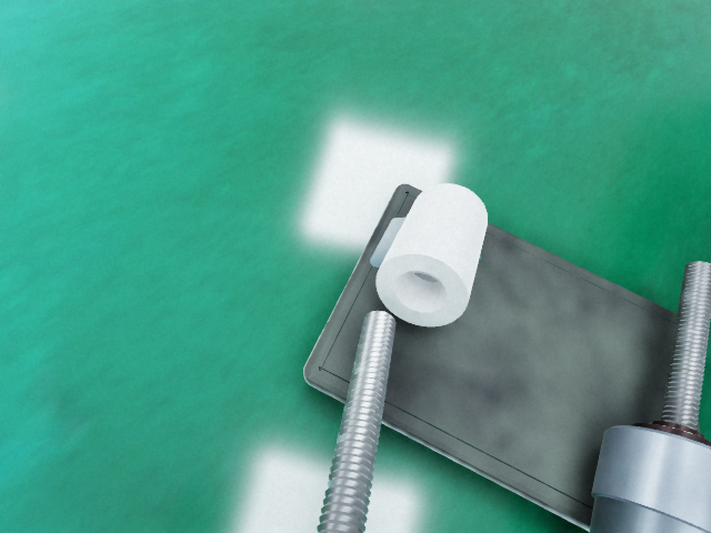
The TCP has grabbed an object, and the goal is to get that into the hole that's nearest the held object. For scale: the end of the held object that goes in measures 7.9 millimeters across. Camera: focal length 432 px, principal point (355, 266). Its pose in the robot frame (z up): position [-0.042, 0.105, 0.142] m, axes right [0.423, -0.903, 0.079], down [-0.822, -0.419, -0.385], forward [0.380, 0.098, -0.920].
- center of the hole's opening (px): (420, 292)
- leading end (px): (379, 322)
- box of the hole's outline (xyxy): [394, 270, 447, 312]
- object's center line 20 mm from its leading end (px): (367, 390)
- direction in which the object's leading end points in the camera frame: [0.18, -0.63, 0.75]
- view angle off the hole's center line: 42°
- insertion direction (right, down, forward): [0.35, -0.58, 0.74]
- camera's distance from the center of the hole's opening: 10.9 cm
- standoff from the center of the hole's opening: 9 mm
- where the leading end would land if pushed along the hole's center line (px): (390, 299)
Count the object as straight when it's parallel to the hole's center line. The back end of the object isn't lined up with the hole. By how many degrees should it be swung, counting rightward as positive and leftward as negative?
-10°
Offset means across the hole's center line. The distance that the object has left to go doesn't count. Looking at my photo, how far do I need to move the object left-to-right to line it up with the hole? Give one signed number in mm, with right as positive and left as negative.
+6 mm
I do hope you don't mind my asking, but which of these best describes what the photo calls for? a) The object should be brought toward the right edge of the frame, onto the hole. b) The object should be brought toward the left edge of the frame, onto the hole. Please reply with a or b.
a
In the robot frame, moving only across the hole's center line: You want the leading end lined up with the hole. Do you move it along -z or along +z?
+z
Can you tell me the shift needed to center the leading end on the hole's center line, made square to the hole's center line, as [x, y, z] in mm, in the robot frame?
[2.9, -6.0, 6.2]
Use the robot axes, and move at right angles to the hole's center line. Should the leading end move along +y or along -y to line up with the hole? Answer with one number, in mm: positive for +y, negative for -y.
-6
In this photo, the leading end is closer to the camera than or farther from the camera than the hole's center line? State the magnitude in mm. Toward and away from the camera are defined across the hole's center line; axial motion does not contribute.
7 mm farther
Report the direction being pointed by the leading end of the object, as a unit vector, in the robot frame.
[0.88, 0.18, -0.44]
